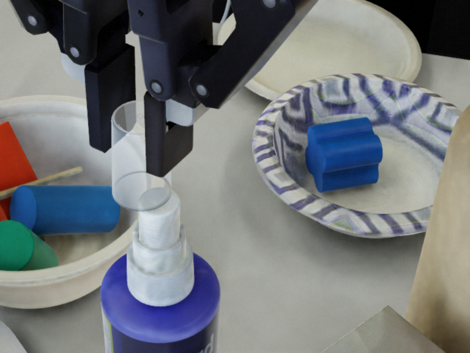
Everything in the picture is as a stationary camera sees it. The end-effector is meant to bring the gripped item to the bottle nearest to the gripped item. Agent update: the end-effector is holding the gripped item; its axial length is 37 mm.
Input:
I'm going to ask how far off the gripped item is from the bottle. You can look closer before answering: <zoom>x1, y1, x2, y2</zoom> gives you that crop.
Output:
<zoom>100, 90, 250, 240</zoom>
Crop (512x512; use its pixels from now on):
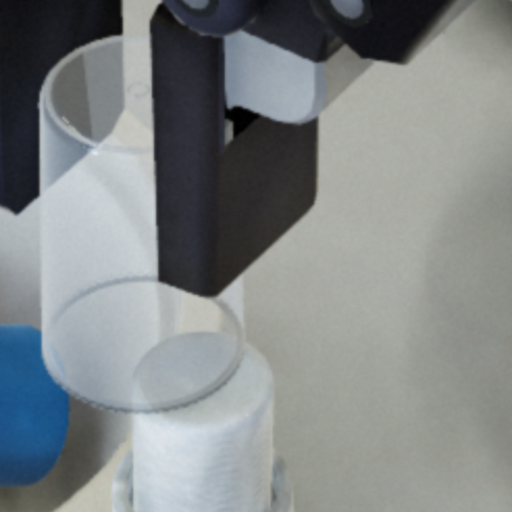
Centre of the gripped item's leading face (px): (143, 344)
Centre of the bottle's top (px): (202, 377)
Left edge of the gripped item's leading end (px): (41, 346)
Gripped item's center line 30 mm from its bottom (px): (139, 139)
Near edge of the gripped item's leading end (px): (144, 414)
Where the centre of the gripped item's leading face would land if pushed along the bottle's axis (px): (143, 349)
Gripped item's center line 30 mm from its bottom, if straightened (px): (137, 144)

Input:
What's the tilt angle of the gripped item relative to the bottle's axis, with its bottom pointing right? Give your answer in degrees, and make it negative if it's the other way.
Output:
-1

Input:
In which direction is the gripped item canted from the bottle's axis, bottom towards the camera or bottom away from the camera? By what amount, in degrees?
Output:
Towards, 1°

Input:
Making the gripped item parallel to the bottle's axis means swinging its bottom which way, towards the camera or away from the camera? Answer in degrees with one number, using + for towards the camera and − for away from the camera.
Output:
-1

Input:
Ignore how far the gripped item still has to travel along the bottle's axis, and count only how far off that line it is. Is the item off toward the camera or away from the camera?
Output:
away from the camera

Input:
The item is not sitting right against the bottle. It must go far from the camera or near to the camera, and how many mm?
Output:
Near to the camera, by 5 mm.
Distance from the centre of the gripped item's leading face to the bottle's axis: 8 mm
